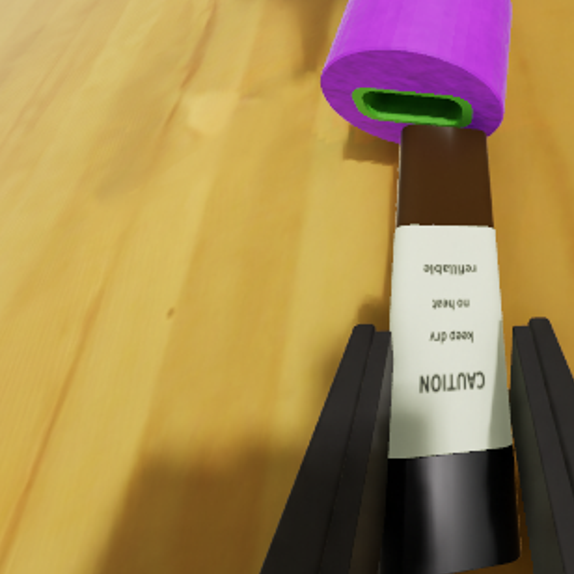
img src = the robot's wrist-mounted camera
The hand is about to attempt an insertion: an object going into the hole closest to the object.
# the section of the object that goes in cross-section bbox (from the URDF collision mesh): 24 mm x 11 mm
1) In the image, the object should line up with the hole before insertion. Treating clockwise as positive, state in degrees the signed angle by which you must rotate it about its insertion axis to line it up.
-13°
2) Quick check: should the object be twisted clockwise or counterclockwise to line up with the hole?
counterclockwise
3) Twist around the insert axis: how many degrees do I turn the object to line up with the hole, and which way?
13°, counterclockwise
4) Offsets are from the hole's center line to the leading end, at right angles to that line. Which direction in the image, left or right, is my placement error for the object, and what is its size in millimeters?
Right, 10 mm
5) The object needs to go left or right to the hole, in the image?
Left
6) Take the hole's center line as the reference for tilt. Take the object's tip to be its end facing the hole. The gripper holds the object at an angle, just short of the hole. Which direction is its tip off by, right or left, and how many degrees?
Left, 8 degrees
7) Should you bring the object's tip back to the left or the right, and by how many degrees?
The right, 8°
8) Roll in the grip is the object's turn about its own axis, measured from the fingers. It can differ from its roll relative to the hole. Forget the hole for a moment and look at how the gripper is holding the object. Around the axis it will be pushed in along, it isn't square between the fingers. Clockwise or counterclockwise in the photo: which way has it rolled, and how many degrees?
clockwise, 11 degrees
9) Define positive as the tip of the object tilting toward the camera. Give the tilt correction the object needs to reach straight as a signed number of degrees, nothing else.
4
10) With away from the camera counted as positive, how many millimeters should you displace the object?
-6 mm
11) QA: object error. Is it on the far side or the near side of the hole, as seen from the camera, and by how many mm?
Far side, 6 mm
